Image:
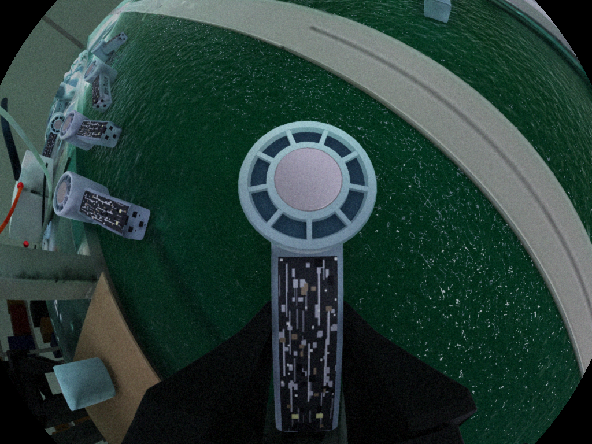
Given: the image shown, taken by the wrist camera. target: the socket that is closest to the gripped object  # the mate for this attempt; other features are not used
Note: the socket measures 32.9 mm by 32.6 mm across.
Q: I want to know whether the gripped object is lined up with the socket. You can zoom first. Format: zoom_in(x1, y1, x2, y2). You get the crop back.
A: zoom_in(170, 164, 450, 444)
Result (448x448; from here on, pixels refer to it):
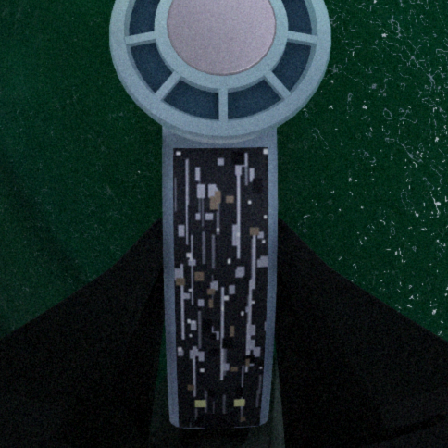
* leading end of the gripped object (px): (218, 402)
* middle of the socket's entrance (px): (203, 421)
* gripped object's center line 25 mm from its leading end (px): (218, 345)
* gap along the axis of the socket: 6.9 mm
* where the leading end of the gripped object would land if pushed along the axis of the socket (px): (222, 415)
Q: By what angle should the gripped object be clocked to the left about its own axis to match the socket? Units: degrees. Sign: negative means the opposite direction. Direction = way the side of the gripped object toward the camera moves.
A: +11
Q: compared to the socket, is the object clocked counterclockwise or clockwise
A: counterclockwise
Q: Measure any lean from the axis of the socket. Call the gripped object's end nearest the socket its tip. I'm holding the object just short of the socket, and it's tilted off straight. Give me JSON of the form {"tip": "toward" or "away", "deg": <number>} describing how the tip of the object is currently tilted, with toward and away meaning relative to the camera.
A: {"tip": "away", "deg": 4}
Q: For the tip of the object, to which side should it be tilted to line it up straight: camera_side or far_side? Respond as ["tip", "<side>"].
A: ["tip", "camera_side"]
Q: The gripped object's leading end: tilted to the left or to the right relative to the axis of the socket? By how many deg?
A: 12° left
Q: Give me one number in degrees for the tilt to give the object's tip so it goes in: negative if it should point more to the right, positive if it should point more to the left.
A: -12°
